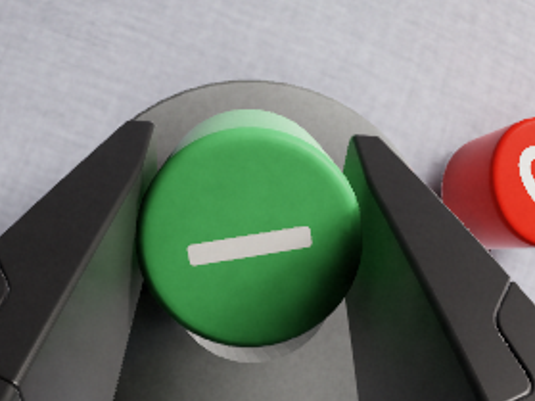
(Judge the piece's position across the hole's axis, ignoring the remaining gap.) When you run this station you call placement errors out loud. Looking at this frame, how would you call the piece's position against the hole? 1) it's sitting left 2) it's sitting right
1

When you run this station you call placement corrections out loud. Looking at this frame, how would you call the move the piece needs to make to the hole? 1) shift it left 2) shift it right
2

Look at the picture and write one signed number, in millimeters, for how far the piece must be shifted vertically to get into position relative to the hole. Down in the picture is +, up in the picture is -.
+14 mm

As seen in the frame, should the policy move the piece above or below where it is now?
Below

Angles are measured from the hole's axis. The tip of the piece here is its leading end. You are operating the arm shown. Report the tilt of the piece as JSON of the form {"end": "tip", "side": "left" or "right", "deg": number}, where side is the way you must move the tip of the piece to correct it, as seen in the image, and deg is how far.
{"end": "tip", "side": "left", "deg": 5}

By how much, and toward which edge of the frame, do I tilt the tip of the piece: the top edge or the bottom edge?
17° toward the bottom edge
